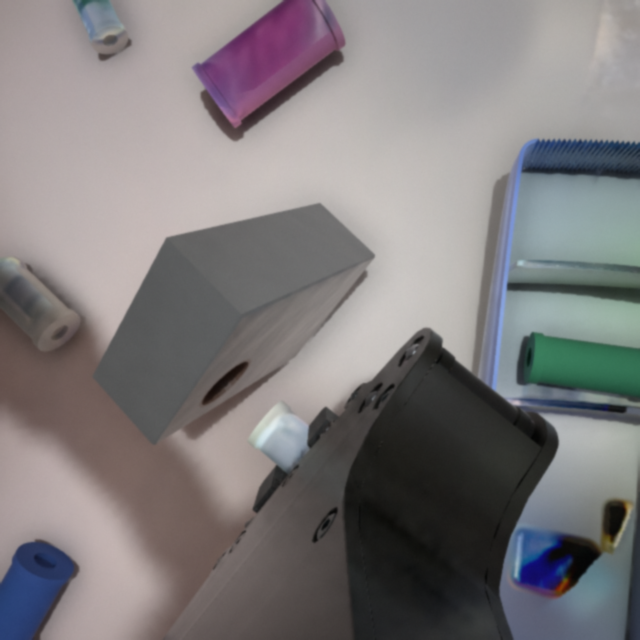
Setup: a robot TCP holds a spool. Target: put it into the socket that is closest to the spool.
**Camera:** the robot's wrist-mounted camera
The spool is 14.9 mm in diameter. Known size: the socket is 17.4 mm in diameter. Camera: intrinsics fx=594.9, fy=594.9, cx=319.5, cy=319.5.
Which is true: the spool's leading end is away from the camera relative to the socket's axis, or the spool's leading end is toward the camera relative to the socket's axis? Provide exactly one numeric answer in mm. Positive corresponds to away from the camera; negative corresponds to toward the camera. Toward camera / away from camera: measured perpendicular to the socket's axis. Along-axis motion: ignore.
-2
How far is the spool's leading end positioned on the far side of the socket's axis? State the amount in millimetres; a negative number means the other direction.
-2
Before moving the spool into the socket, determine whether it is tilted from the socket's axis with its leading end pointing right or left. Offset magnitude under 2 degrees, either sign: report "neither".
Left
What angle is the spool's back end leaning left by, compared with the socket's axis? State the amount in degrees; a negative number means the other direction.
-6.2
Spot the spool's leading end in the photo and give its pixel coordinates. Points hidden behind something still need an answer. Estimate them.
(265, 421)
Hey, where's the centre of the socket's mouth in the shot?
(225, 383)
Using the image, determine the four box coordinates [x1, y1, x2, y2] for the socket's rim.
[202, 361, 248, 405]
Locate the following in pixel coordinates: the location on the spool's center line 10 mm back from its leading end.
(292, 444)
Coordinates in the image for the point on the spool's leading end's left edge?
(247, 442)
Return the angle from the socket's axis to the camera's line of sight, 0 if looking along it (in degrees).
77.9 degrees
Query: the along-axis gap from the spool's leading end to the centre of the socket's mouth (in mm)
16 mm
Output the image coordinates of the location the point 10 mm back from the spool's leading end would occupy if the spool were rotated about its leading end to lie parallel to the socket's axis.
(289, 447)
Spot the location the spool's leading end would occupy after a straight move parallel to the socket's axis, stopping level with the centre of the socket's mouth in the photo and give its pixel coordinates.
(226, 380)
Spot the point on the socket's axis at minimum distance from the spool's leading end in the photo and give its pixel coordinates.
(263, 423)
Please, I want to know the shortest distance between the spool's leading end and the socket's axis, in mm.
2 mm
